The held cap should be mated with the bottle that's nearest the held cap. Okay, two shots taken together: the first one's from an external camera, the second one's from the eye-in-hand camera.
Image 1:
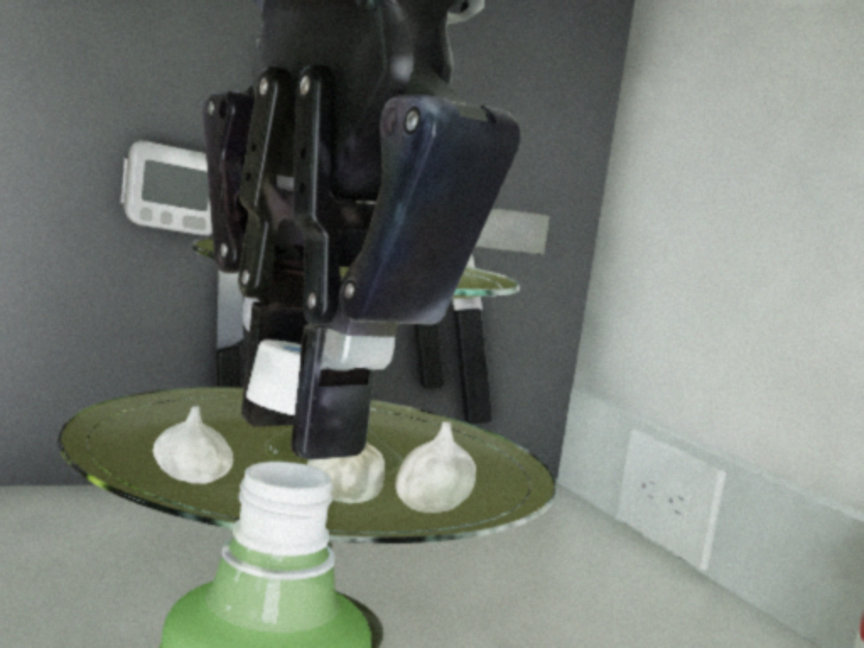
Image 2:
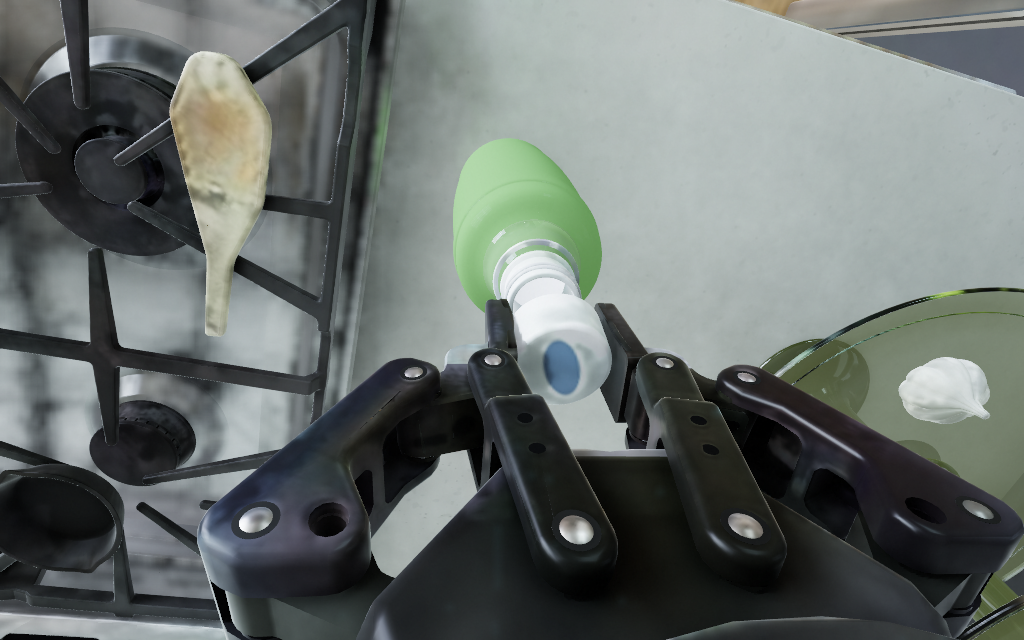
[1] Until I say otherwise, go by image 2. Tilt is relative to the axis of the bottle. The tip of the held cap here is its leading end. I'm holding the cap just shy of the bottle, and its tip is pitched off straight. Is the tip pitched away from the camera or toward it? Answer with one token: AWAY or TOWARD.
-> TOWARD
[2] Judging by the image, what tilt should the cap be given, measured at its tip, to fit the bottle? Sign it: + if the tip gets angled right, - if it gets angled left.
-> -2°
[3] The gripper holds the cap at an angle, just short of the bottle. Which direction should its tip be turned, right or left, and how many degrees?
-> Left, 2 degrees
